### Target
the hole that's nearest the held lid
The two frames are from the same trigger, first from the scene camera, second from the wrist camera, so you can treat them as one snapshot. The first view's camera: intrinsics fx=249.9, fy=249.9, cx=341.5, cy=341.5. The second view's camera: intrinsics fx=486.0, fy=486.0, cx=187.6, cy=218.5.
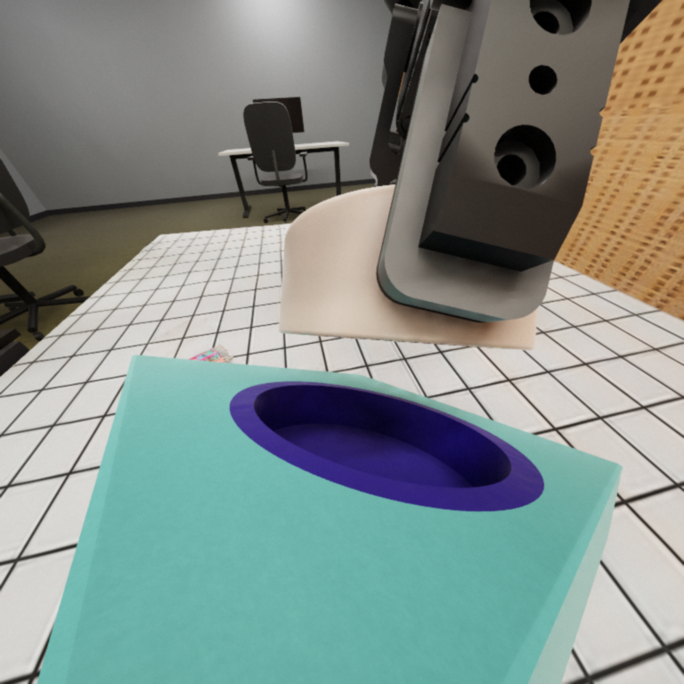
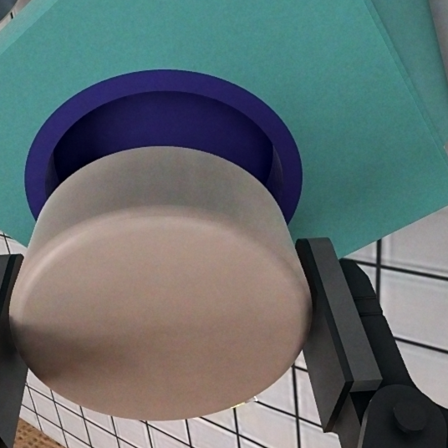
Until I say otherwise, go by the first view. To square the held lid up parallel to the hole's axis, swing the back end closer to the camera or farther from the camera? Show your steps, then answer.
If it were straight, the held lid would be seen about 92° from end-on
It's seen about 90° from end-on
Its back end leans 92 - 90 = 2° closer to the camera, so its leading end points farther from the camera
=> Farther
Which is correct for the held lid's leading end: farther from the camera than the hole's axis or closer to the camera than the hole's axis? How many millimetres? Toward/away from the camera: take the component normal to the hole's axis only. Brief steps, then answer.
The first view: leading end at x=393, y=341, hole at x=374, y=415
The second view: leading end at x=162, y=258, hole at x=165, y=198
Let g be the gap along the axis, d the offset away from the first view's camera, and s the offset to the right in the first view
s ≈ 1.3 mm
In the first view it looks 21.3 mm out along the axis: 0.96 g + 0.26 d = 21.3
In the second view it looks -1.3 mm across the axis (right is positive): 0.98 d - 0.19 s = -1.3
Solving: g = 22.5 mm, d = -1.1 mm
=> Closer, 1.1 mm
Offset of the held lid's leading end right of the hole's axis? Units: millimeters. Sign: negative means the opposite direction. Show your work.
Leading end at x=393, y=341, hole at x=374, y=415
Gap along the axis ≈ 22.4 mm
Pushed straight in, it lands at x=378, y=417
Its miss has a component of 4.6 px right
Scale that way ≈ 3.53 px/mm
Offset = 4.6 / 3.53 = 1.3 mm
=> 1.3
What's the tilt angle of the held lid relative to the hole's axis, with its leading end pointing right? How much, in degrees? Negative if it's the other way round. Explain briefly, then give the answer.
Leading end at x=393, y=341
10 mm back along its center line: x=396, y=306
If it were straight, that would be at x=400, y=306
The difference has a component of 4.3 px left
At about 3.58 px/mm, that's 4.3 / 3.58 = 1.2 mm
Its back end leans asin(1.2 / 10) = 7° that way, so its leading end points right
=> 7
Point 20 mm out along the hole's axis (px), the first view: x=387, y=348
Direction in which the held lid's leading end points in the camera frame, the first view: [-0.07, 1.00, 0.02]
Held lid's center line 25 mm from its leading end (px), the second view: x=163, y=334
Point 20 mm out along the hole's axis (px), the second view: x=167, y=248
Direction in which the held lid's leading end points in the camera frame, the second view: [-0.05, -0.58, 0.81]
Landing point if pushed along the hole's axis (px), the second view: x=161, y=201
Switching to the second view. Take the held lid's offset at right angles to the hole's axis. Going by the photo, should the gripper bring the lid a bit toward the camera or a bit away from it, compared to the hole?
A bit toward the camera, 1.1 mm.
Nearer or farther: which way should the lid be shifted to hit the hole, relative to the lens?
Nearer
